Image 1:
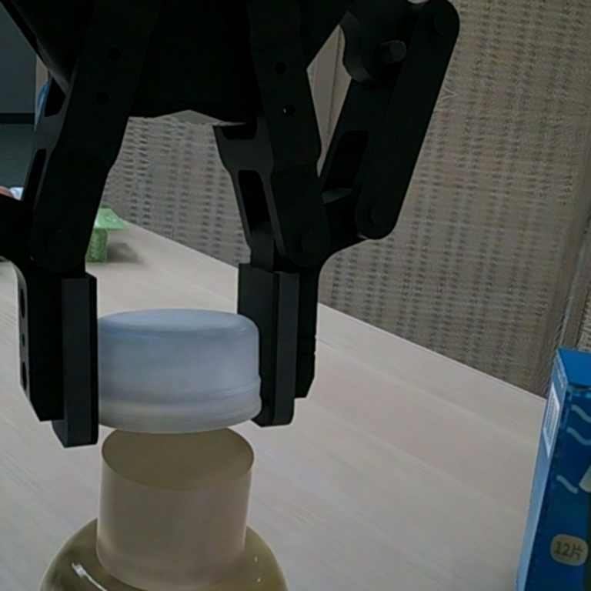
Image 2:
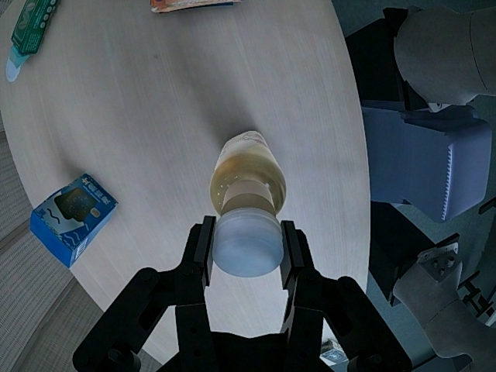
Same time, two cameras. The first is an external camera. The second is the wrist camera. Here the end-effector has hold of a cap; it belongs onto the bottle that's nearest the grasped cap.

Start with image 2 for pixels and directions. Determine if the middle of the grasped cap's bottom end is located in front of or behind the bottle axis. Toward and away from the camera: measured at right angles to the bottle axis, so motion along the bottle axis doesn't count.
Behind

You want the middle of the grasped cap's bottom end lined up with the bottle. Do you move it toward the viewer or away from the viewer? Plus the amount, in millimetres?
Toward, 6 mm

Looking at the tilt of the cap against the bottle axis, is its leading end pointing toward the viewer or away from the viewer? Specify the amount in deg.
Toward, 12°

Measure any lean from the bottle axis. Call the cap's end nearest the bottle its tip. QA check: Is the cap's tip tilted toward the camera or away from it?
The tip is tilted 12° toward the camera.
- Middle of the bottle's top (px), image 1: [178, 450]
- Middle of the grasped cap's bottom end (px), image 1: [173, 408]
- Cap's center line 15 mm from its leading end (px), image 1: [173, 345]
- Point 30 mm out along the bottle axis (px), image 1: [189, 330]
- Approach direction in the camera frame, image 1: [-0.12, 0.94, 0.31]
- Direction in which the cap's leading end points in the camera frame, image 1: [-0.02, 0.99, 0.13]
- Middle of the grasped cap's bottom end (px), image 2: [247, 233]
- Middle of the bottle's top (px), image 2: [248, 218]
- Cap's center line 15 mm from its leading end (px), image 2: [248, 252]
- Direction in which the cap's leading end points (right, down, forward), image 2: [0.00, -0.55, 0.83]
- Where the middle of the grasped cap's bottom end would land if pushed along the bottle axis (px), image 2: [247, 226]
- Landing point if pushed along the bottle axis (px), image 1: [171, 439]
